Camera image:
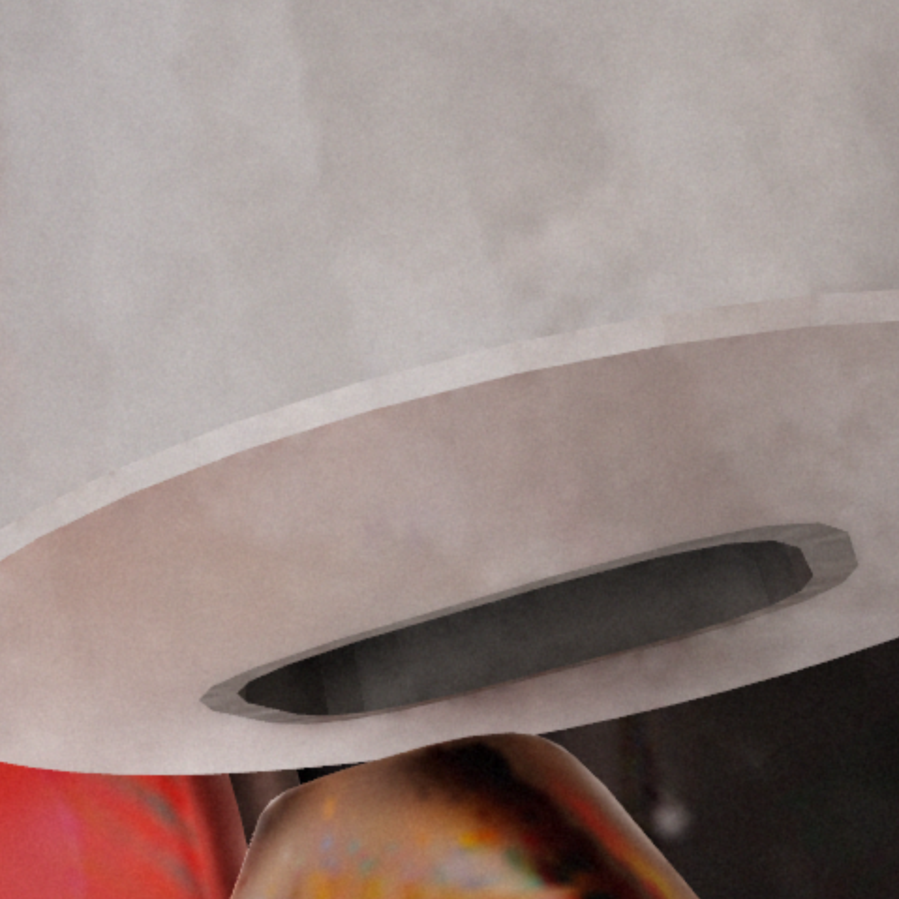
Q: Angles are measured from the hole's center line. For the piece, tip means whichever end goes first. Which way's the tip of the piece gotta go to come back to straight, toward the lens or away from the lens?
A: Toward

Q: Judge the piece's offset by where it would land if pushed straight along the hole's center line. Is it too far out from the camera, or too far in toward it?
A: Too far out from the camera, 3 mm.

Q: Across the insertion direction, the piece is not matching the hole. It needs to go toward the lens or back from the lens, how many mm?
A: Toward the lens, 3 mm.

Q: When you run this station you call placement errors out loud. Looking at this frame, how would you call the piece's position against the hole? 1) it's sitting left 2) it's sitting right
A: 1

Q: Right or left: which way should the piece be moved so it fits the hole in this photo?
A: right

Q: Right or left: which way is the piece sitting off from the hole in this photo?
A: left

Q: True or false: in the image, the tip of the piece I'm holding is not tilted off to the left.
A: True

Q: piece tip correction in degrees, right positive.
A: -2

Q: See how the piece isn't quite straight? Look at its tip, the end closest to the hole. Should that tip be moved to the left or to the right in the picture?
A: Left
